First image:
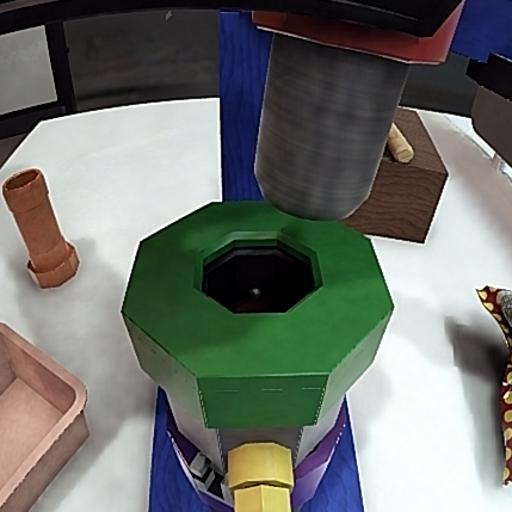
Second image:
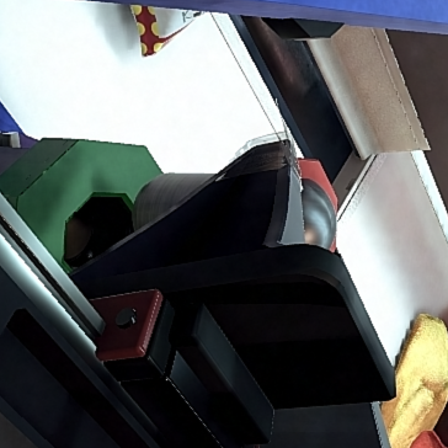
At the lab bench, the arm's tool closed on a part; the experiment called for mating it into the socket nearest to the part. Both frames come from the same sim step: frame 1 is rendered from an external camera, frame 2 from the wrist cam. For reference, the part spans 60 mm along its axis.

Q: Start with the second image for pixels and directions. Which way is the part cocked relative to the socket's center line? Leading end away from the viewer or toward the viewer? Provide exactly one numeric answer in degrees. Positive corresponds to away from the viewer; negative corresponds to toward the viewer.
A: -2

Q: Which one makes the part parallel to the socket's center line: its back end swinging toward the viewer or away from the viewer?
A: Toward
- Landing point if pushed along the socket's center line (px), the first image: x=301, y=257
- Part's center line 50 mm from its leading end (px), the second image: x=295, y=223

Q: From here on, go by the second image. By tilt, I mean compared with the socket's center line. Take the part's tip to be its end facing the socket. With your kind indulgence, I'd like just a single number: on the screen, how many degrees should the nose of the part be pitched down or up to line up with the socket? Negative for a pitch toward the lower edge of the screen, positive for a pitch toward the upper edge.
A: +4°

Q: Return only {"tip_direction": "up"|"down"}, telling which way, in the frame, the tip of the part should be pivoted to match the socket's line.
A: {"tip_direction": "up"}
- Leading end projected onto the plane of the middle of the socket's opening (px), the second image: x=120, y=207
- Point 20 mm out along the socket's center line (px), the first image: x=259, y=196
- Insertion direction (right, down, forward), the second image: [-0.74, -0.03, 0.67]
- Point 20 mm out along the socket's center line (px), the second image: x=145, y=249
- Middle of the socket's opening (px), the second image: x=104, y=239
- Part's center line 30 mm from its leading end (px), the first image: x=338, y=65
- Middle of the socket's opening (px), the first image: x=257, y=267
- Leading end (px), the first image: x=308, y=195

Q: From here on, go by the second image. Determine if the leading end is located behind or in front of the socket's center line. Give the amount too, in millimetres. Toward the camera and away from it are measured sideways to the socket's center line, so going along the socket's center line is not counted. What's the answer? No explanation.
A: Behind, 3 mm

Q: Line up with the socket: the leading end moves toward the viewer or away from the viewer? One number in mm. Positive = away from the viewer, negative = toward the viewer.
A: -3
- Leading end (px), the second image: x=157, y=213

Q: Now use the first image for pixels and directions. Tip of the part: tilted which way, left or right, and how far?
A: 5° to the left

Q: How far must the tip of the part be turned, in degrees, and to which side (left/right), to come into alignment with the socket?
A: 5 degrees, right
